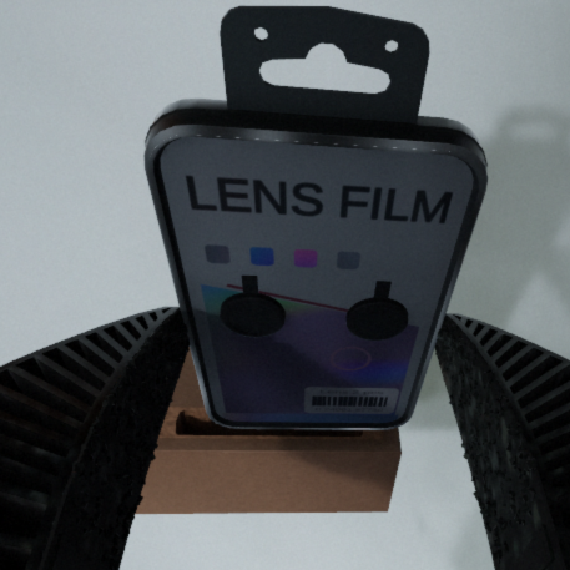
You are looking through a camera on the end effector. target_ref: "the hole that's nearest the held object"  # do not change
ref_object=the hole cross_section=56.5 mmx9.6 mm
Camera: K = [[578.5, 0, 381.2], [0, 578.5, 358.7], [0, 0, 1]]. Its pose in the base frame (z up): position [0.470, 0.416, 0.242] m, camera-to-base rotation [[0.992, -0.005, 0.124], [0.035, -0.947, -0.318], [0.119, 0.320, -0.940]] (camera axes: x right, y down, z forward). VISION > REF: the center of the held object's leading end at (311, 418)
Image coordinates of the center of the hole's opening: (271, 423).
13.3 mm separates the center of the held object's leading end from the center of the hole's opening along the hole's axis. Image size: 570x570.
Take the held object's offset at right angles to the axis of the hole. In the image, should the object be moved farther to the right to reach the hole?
No

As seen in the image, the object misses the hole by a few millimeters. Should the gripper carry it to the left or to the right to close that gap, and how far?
To the left, 11.4 mm

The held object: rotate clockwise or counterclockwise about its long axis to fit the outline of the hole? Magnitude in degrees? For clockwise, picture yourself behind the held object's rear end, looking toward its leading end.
0 degrees

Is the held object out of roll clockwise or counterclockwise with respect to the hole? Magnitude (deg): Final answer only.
0 degrees

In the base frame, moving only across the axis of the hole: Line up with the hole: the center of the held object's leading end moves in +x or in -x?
-x

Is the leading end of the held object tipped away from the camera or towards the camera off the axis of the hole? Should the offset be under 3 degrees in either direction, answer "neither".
away

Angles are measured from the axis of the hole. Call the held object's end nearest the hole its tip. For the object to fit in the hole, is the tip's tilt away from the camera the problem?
Yes

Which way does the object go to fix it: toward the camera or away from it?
Away from the camera, 9.0 mm.

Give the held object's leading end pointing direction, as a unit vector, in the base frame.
[-0.02, -0.81, -0.59]

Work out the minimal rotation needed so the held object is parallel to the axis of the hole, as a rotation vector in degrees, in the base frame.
[-10, 1, 0]

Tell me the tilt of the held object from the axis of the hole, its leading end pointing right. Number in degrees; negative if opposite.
1

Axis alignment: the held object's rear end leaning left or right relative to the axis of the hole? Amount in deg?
left, 1 degree

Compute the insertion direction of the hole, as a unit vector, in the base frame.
[-0.03, -0.90, -0.44]
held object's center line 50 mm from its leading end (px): (316, 302)
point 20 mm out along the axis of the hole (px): (270, 378)
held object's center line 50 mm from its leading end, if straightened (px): (317, 274)
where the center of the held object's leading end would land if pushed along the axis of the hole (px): (309, 446)
